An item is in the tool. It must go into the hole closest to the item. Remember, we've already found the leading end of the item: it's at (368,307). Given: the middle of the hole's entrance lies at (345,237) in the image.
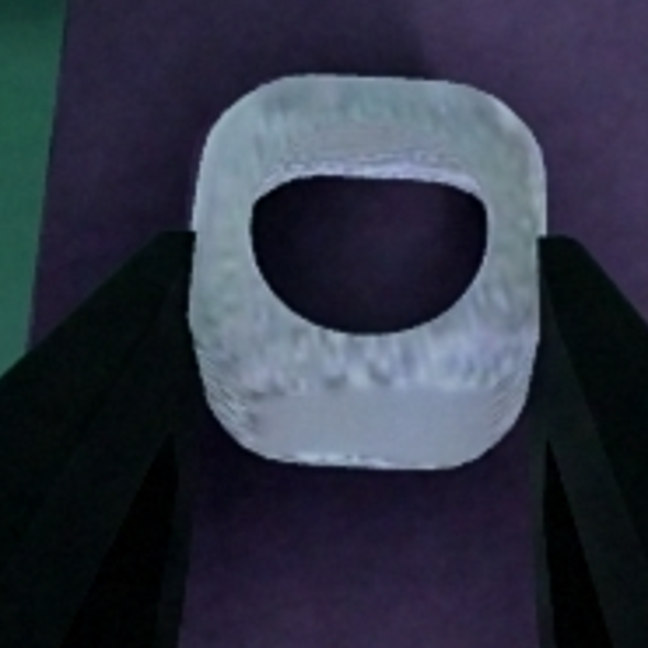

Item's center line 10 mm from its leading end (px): (369,252)

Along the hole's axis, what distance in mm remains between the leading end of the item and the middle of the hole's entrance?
Unclear from nearly end-on: roughly 6 to 21 mm. A look from the side would help.
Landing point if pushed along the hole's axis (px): (365,313)

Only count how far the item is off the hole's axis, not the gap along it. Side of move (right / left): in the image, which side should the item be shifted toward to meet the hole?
Left

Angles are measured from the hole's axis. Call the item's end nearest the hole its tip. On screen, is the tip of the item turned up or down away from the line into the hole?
down

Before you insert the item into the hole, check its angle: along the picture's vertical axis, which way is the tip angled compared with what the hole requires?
Down

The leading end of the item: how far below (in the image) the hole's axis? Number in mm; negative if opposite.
6.7

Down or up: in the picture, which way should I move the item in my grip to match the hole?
up
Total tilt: 21 deg
